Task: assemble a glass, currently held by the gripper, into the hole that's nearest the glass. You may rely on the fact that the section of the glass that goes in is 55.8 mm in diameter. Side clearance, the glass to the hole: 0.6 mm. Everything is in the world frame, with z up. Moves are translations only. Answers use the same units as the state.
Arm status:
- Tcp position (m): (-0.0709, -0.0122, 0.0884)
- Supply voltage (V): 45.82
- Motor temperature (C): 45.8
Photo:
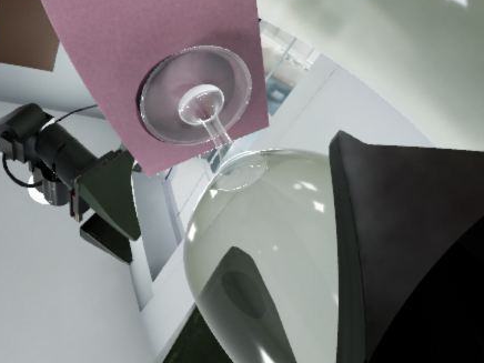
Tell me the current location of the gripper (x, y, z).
(-0.0709, -0.0122, 0.0884)
